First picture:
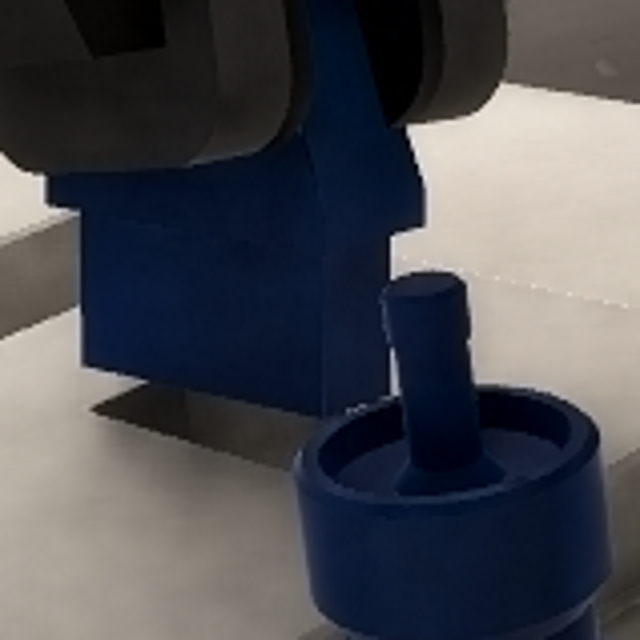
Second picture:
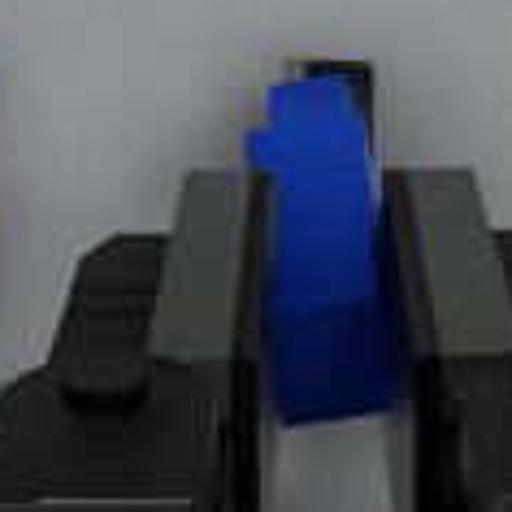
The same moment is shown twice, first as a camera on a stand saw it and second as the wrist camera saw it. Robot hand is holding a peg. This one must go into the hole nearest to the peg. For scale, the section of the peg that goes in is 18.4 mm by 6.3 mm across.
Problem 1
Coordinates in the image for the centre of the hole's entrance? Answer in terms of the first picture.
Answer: [240, 417]
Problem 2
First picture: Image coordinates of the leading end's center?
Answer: [233, 380]
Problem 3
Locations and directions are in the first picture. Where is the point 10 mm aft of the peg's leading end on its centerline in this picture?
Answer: [232, 213]
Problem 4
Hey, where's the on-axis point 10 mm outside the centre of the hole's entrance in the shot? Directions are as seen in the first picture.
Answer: [215, 257]
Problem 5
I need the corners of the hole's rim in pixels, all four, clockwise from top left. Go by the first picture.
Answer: [85, 408], [180, 365], [402, 426], [306, 476]
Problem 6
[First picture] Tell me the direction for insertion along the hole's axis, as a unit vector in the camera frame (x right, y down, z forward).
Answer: [0.13, 0.96, 0.25]
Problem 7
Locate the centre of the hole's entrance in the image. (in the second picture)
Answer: [329, 165]
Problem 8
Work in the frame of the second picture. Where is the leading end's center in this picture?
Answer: [326, 176]
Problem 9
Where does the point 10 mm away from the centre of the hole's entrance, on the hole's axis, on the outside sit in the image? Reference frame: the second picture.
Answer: [309, 225]
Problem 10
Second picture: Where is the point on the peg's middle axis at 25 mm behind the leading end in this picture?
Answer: [329, 350]
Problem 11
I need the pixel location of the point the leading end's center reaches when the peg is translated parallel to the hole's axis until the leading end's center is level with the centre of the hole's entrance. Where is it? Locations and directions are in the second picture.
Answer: [330, 163]
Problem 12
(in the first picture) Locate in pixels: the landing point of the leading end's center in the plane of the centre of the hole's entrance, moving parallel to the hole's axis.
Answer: [239, 416]
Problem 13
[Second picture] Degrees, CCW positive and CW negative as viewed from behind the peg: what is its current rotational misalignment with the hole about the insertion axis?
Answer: 9°
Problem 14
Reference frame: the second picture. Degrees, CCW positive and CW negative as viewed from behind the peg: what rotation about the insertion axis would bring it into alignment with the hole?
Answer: -9°
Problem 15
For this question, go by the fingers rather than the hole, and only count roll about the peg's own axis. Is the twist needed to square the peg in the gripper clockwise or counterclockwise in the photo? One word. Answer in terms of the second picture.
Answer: clockwise
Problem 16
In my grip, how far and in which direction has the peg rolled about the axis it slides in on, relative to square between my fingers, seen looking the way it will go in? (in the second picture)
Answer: 10° counterclockwise
